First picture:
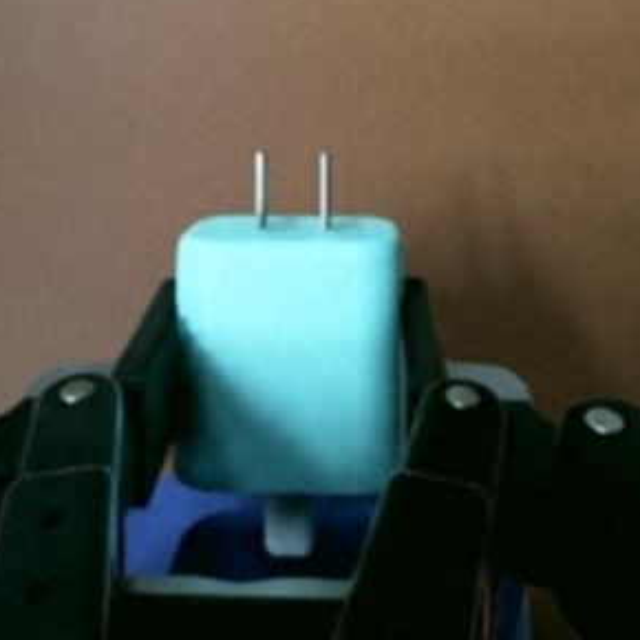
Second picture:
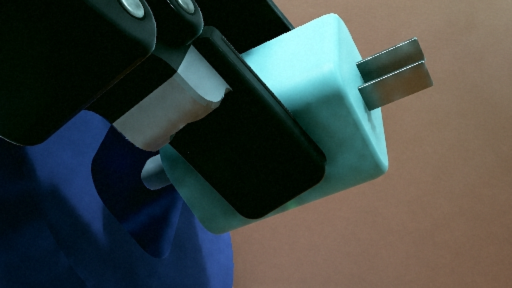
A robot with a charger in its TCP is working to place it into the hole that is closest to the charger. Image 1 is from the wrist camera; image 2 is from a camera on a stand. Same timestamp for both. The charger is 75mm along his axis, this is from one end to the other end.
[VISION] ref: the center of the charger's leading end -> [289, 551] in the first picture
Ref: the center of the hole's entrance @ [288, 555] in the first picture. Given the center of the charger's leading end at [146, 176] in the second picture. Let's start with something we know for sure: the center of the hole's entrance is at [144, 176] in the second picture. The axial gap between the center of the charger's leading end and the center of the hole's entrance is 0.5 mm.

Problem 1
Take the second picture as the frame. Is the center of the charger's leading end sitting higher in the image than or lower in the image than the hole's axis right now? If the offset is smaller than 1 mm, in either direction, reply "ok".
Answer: ok

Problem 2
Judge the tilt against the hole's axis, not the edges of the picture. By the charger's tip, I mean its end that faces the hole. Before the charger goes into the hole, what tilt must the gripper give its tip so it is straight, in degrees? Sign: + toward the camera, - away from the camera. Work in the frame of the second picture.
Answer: +3°

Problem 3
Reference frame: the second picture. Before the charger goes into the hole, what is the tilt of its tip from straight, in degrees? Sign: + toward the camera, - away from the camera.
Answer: -3°

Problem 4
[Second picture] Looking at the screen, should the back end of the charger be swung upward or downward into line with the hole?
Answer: upward

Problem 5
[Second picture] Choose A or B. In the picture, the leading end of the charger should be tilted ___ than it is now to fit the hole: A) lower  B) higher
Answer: A
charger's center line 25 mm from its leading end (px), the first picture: [291, 412]
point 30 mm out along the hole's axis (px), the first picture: [279, 392]
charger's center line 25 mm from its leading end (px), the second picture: [229, 141]
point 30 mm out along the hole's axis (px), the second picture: [242, 124]
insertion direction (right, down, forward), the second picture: [-0.85, 0.43, 0.29]
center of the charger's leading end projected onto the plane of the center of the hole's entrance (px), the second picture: [145, 177]
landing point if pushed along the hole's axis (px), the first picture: [289, 554]

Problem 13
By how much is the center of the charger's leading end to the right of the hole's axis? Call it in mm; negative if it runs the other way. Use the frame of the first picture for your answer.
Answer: 0.2
